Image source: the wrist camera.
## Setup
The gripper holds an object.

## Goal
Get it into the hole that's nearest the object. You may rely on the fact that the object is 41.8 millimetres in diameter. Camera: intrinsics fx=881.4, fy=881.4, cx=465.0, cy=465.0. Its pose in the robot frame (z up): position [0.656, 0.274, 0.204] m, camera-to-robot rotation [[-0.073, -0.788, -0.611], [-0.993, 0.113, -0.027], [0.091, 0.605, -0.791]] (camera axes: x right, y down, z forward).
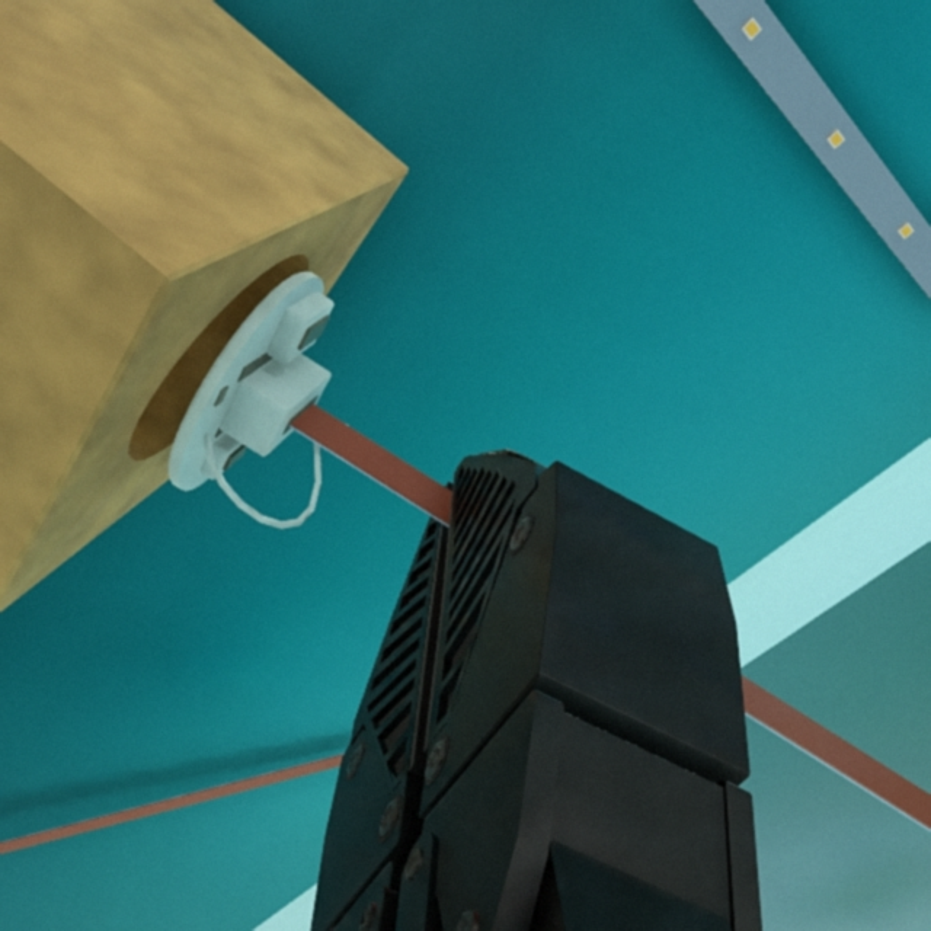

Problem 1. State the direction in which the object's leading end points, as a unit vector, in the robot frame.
[0.50, 0.78, -0.38]

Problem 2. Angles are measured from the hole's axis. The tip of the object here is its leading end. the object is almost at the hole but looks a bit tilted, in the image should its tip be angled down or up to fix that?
its tip should be angled up.

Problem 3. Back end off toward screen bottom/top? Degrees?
Toward screen top, 7°

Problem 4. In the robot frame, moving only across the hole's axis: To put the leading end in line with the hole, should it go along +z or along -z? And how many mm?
+z, 1.6 mm

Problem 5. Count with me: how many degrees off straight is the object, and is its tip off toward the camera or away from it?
3 degrees, away from the camera.

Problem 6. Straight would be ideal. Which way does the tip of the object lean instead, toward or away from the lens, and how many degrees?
Away from the lens, 3°

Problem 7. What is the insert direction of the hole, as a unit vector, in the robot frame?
[0.60, 0.69, -0.40]

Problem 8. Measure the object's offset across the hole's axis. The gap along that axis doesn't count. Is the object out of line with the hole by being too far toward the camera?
No
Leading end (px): (243,378)
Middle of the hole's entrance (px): (223,359)
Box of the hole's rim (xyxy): [128, 254, 308, 461]
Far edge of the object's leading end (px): (263,393)
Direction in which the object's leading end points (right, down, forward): [-0.84, -0.54, -0.03]
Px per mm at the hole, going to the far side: 1.3
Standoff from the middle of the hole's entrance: 4.1 mm
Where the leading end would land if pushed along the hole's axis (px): (224,362)
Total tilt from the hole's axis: 7°
